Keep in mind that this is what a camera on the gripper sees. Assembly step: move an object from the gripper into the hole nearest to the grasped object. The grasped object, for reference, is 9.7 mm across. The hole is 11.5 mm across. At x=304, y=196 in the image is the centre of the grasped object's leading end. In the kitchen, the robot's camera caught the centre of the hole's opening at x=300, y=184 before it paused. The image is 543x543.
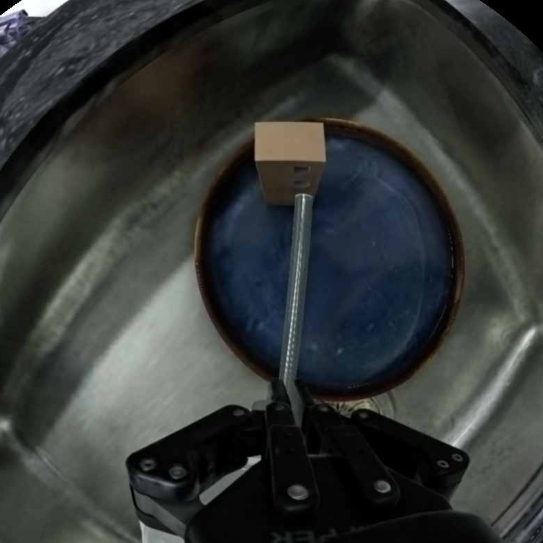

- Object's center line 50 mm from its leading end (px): x=297, y=281
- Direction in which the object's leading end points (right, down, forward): [0.08, -0.98, -0.18]
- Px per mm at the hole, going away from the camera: 0.6
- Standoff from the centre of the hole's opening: 9 mm
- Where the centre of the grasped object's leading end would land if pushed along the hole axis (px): x=303, y=183
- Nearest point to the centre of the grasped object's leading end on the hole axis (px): x=300, y=197
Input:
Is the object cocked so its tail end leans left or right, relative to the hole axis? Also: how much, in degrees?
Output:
Left, 4 degrees
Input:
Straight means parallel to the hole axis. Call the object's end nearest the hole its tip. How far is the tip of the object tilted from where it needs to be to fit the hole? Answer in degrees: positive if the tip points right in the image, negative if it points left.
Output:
+4°
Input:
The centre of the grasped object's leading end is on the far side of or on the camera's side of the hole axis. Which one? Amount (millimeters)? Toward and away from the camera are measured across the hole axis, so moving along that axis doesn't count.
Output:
Camera's side, 2 mm
